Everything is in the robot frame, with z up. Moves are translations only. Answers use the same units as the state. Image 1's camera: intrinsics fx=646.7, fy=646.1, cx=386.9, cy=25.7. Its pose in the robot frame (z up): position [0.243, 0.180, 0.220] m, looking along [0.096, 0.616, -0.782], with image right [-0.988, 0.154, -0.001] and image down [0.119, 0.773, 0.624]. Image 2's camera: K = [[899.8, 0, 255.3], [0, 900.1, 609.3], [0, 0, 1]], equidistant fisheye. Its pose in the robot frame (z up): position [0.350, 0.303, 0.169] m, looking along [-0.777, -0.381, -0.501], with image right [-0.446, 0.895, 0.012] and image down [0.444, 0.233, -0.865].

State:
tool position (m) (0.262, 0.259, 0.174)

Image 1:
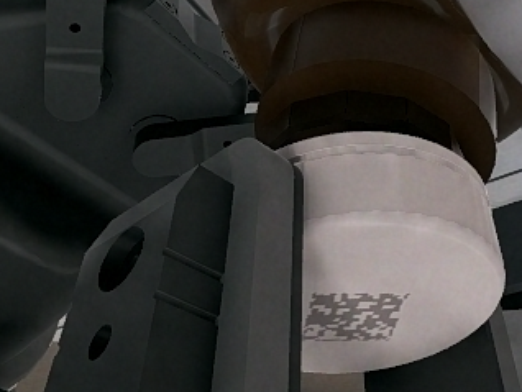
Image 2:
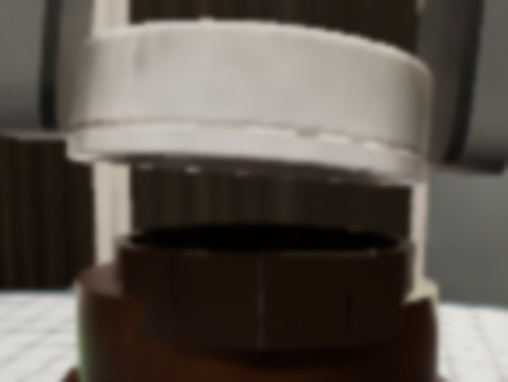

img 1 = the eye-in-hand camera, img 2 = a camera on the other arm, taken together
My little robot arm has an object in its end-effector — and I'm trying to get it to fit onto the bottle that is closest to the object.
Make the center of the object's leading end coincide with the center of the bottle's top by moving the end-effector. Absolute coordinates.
(0.262, 0.261, 0.166)
